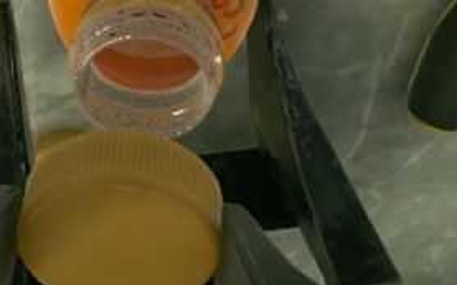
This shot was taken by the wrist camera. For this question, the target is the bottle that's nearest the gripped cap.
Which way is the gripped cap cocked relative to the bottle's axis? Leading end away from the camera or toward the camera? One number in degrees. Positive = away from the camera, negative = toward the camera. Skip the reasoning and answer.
1
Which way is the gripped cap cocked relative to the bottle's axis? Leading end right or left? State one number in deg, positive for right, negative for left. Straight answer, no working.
1
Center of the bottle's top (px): (144, 92)
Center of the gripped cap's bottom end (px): (124, 202)
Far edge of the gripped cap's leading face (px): (118, 264)
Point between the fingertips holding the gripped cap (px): (124, 191)
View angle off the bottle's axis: 39 degrees
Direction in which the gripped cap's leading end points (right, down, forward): [0.04, -0.59, 0.81]
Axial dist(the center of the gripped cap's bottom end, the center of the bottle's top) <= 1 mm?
No
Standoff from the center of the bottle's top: 34.5 mm
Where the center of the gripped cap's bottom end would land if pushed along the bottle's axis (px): (134, 96)
